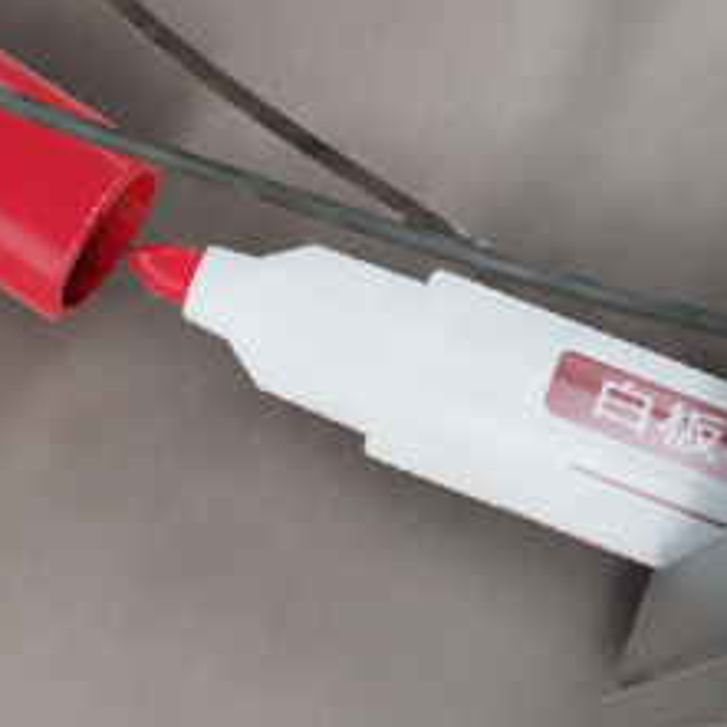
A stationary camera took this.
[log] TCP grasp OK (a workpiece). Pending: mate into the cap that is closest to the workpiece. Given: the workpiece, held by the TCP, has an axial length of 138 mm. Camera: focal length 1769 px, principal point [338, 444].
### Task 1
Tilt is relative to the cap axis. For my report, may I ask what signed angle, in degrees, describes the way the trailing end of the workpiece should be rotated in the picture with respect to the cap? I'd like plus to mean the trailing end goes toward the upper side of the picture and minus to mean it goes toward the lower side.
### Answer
-12°
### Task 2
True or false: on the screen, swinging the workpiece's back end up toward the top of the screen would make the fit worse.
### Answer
True
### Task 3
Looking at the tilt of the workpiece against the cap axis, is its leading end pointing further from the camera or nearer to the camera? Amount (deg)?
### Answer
2° nearer
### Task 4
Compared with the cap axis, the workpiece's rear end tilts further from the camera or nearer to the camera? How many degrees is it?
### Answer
2° further
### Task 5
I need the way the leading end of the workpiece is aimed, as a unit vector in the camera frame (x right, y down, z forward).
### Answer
[-0.93, -0.37, 0.03]
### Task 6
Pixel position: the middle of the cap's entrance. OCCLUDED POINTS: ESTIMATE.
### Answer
[109, 240]
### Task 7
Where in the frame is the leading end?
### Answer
[131, 255]
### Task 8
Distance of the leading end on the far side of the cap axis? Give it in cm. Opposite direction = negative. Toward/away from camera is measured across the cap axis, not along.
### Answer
-0.18
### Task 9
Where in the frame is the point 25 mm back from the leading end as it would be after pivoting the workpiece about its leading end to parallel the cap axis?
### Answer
[381, 418]
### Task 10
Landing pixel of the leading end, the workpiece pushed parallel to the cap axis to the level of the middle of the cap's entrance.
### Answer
[105, 237]
